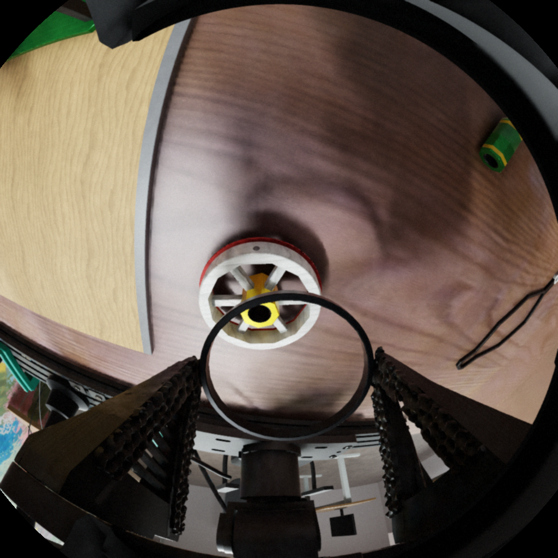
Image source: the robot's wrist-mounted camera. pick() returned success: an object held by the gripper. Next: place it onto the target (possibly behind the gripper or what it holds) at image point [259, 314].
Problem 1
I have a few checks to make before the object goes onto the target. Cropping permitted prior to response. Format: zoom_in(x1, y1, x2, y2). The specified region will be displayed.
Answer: zoom_in(170, 250, 400, 480)
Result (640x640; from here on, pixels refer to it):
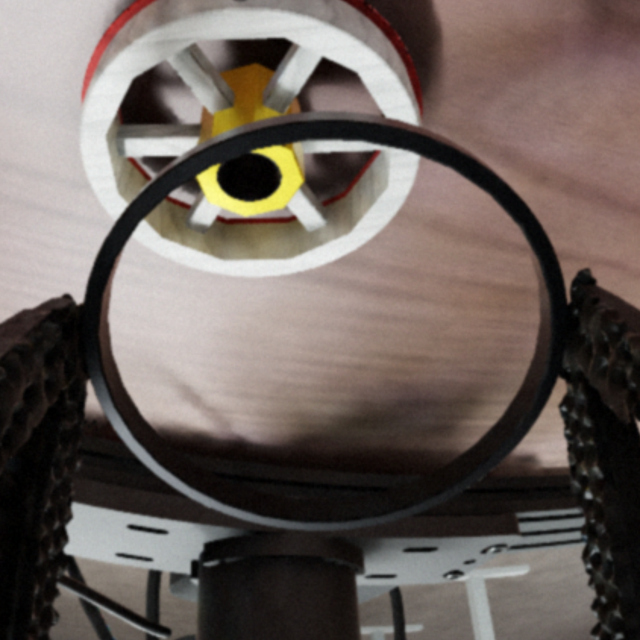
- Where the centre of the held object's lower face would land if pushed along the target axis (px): (314, 197)
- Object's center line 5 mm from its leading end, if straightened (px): (328, 370)
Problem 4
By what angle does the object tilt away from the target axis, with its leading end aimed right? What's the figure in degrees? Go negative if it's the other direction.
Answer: 2
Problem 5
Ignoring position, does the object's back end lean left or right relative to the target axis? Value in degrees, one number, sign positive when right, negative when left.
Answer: -2
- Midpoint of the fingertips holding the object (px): (326, 331)
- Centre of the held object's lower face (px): (326, 343)
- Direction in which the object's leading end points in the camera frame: [0.00, -0.15, 0.99]
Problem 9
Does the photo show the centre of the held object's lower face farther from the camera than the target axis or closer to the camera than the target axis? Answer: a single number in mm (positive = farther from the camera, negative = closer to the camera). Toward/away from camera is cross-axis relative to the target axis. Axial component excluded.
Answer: 5.0
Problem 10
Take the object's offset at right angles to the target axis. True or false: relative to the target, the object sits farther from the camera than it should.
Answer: True
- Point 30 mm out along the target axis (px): (245, 307)
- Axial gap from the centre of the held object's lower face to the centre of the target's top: 33.5 mm
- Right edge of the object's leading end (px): (553, 328)
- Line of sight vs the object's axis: 31°
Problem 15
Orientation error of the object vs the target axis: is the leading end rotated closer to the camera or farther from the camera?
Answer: Farther
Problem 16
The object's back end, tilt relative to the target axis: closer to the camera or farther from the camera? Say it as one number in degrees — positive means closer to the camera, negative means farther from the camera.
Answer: 23
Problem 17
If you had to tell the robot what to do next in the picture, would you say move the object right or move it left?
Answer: I'd say move it left.
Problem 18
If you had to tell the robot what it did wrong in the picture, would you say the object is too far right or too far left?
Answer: I'd say it's too far right.
